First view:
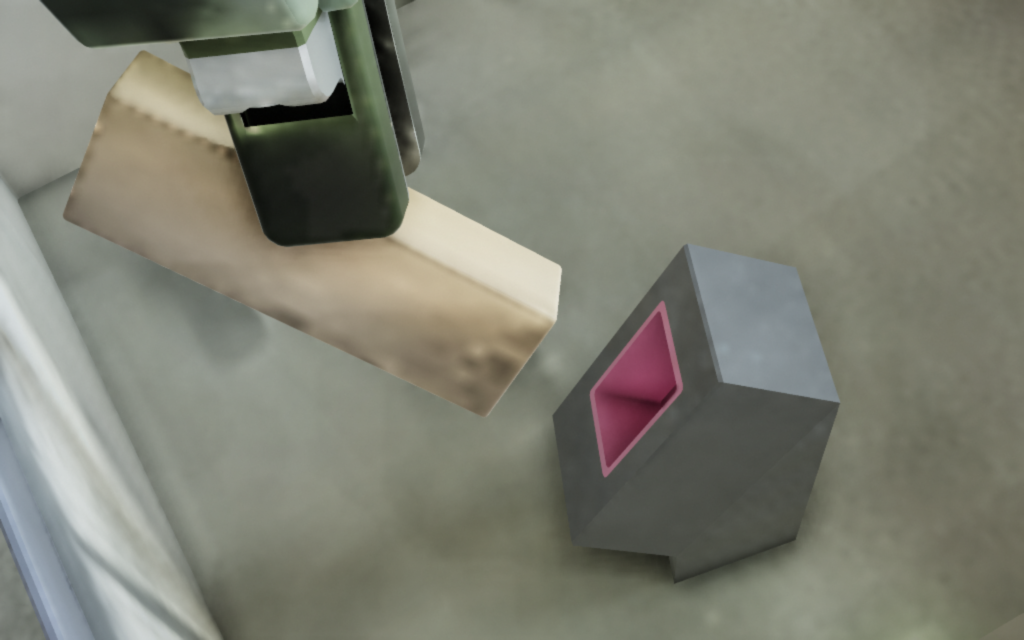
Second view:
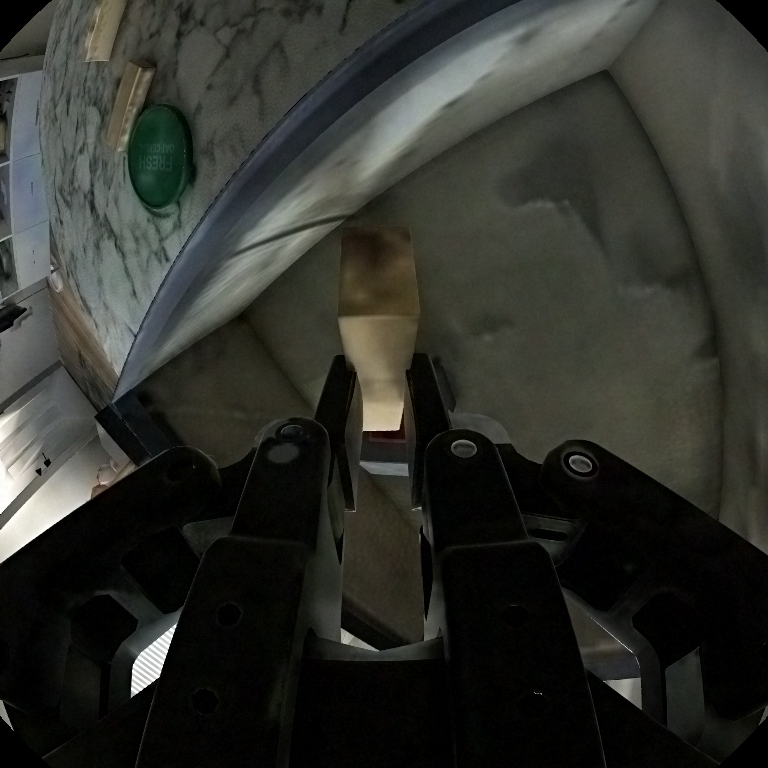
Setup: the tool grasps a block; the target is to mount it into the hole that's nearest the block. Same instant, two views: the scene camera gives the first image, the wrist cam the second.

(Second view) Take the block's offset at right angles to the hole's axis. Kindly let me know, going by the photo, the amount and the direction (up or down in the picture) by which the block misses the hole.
Down, 6.0 mm
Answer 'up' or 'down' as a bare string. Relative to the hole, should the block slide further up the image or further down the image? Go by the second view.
up
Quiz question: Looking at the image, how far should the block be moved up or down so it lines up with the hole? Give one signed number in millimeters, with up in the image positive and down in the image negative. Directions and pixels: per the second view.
+6.0 mm
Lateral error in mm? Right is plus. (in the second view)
0.7 mm
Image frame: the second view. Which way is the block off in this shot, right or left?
It's off to the right.
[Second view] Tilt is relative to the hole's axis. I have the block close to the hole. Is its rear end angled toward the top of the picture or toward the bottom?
Bottom
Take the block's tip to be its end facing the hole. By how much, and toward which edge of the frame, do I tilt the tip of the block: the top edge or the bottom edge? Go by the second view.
6° toward the bottom edge
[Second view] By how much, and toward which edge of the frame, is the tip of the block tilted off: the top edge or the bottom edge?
6° toward the top edge
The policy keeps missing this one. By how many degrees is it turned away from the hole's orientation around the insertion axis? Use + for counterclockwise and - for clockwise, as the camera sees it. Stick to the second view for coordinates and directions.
9°
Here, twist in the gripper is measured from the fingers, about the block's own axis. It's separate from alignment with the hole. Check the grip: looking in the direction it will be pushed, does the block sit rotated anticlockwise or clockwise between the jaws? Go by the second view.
It sits rotated anticlockwise between the jaws.
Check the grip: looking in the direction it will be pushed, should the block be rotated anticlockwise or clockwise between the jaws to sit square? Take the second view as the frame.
It should be rotated clockwise between the jaws.
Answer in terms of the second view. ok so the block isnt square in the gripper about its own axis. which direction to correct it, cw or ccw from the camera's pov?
cw
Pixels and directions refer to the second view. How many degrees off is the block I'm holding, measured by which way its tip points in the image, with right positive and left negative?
-16°
